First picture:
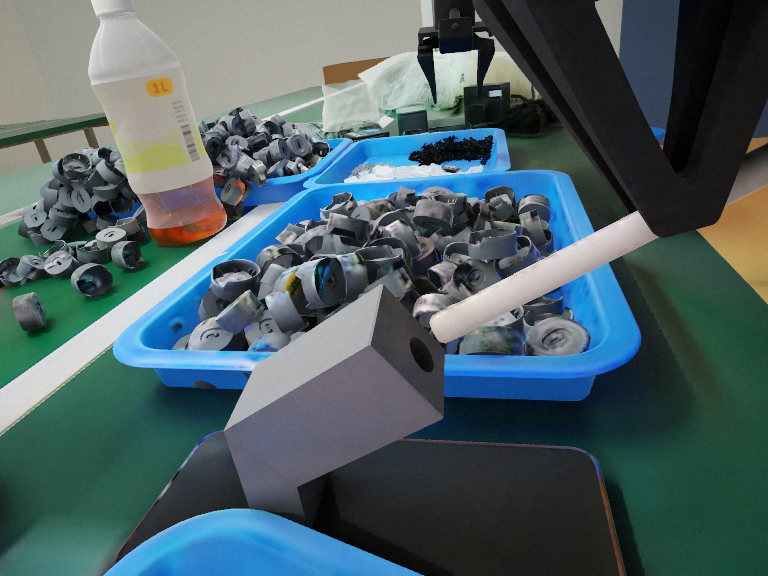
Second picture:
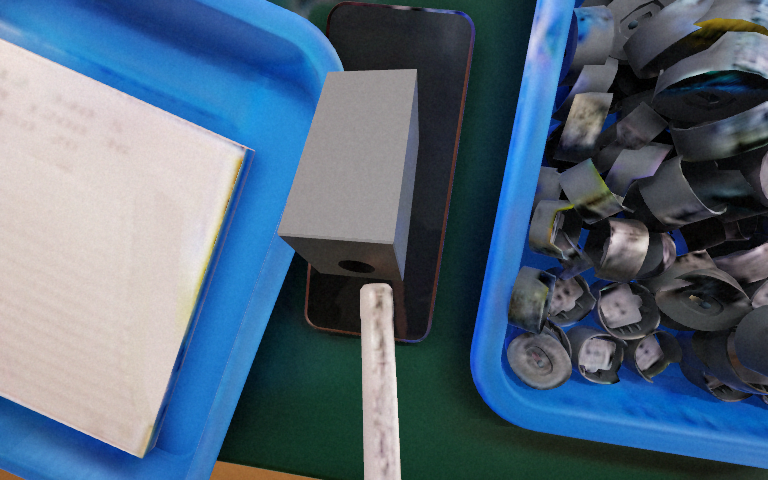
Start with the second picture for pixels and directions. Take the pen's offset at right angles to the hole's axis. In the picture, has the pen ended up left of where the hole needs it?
No

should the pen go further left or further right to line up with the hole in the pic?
further left

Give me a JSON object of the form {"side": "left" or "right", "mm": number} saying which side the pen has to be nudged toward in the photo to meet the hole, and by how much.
{"side": "left", "mm": 6.3}

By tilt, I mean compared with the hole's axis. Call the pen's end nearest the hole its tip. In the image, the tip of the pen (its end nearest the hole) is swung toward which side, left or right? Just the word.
left

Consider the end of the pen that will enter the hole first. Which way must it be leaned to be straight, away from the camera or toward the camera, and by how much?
Away from the camera, 6°

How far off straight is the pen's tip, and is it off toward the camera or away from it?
6°, toward the camera

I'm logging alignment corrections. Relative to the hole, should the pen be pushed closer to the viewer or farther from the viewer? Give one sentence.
It should be pushed farther from the viewer.

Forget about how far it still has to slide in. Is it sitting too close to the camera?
Yes
